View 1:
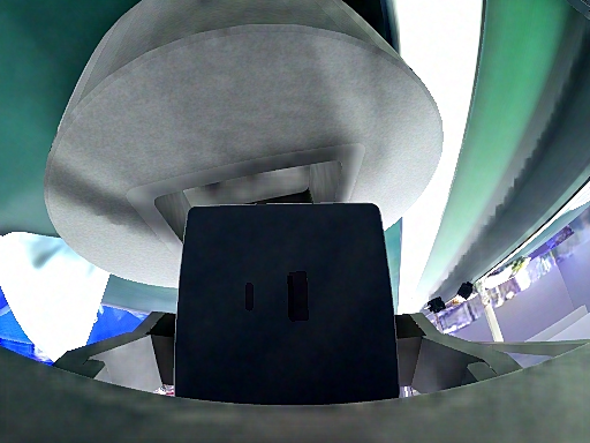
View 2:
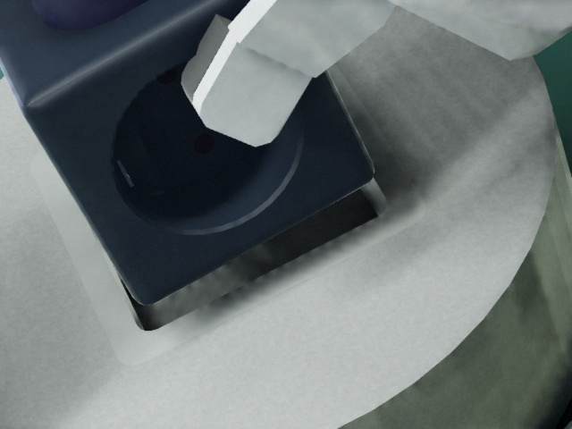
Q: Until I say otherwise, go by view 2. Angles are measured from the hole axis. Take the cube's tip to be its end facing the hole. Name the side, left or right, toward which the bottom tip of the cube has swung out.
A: right

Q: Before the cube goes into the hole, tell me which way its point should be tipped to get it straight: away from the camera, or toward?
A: Away

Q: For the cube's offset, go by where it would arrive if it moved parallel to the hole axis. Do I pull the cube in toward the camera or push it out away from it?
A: Push it out away from the camera, 9.3 mm.

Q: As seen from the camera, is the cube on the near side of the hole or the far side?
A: near

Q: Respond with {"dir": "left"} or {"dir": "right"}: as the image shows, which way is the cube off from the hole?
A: {"dir": "right"}
